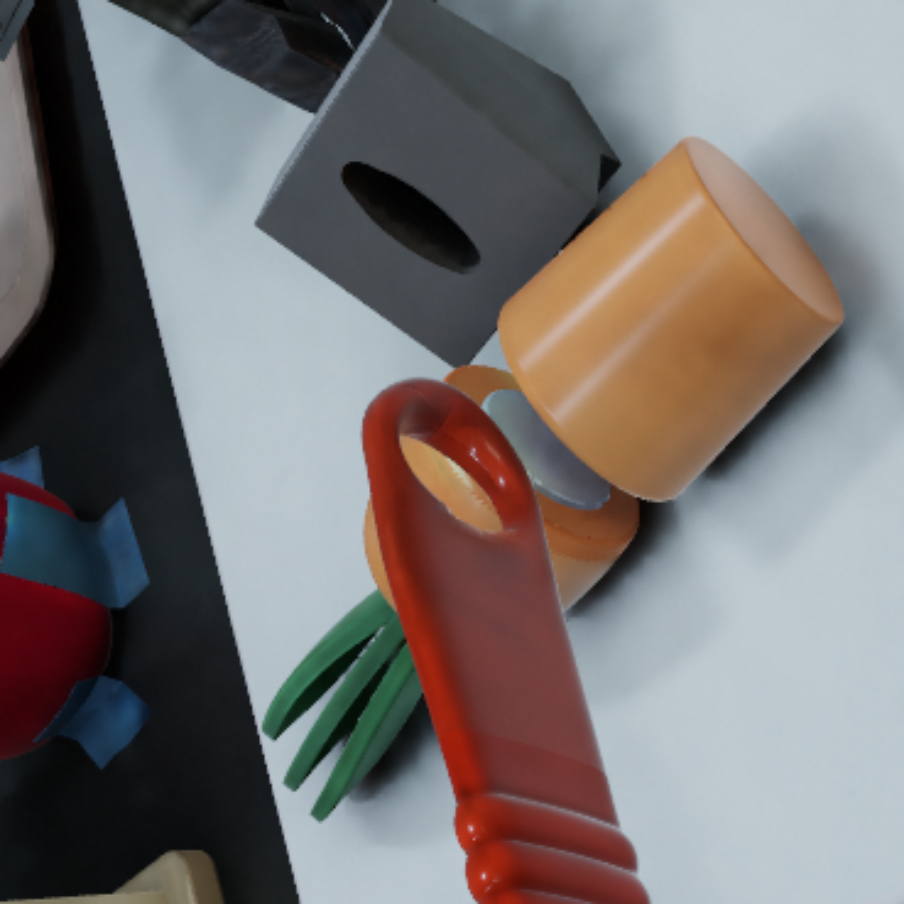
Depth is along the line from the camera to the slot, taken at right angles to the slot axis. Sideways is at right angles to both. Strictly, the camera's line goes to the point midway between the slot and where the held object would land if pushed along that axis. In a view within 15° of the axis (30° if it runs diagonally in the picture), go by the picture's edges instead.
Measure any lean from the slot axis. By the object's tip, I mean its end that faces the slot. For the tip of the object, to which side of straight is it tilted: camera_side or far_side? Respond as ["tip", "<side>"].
["tip", "camera_side"]
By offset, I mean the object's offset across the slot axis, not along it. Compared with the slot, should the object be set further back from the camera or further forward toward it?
Further back
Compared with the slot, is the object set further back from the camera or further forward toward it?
Further forward
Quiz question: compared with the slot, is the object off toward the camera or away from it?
Toward it
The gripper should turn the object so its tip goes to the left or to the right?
So the tip goes to the right.
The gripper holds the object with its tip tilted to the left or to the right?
The tip is tilted to the left.
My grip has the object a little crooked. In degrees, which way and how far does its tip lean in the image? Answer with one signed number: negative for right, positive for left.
21°
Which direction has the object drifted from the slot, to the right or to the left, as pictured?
It has drifted to the right.
